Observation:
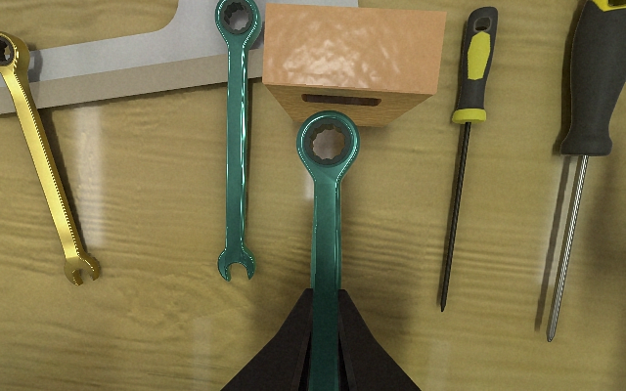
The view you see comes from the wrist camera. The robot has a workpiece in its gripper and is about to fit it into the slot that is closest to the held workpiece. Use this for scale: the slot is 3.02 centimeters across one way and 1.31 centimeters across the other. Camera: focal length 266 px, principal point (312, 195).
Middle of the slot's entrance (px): (340, 100)
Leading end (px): (328, 112)
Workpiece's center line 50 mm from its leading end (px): (326, 236)
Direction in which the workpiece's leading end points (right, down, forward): [0.02, -1.00, 0.02]
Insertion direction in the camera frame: [0.07, -0.99, -0.12]
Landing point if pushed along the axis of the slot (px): (329, 101)
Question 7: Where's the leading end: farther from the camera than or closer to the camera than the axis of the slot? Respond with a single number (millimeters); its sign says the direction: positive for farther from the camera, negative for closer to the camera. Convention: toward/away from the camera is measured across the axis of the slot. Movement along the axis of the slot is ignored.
3.4
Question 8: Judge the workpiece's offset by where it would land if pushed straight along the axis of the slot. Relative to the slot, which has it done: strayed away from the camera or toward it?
away
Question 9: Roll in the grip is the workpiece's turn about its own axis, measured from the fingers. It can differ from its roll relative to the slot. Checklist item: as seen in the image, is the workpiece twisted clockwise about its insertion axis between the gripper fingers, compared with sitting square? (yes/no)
No
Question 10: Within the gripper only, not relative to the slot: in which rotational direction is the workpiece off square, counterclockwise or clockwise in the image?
Counterclockwise
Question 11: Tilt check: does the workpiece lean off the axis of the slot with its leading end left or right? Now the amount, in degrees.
Left, 4 degrees
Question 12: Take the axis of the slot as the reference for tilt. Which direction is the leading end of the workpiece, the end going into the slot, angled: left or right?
left
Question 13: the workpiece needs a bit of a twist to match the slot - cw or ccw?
cw
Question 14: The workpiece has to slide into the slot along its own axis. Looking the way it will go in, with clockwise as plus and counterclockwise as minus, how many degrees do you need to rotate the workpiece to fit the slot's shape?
+7°
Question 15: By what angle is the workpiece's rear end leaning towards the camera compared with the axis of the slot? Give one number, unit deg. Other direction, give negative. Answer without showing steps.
8
